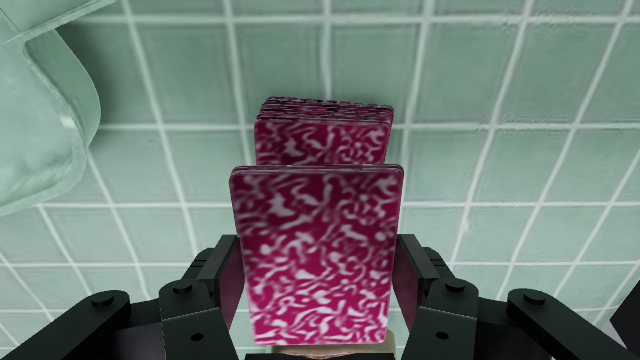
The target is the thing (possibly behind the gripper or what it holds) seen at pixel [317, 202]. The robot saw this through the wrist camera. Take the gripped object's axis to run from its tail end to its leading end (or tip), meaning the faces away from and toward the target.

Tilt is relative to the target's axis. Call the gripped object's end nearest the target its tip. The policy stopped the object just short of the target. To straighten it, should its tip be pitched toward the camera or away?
Its tip should be pitched toward the camera.

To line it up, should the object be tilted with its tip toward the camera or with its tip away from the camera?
Tilt it 6° with its tip toward the camera.

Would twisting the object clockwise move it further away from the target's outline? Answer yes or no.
No

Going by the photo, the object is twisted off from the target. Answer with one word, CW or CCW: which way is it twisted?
CCW

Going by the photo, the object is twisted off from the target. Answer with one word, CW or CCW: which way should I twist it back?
CW

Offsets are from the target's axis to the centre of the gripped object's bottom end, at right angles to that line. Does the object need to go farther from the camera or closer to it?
Farther from the camera, by 7 mm.
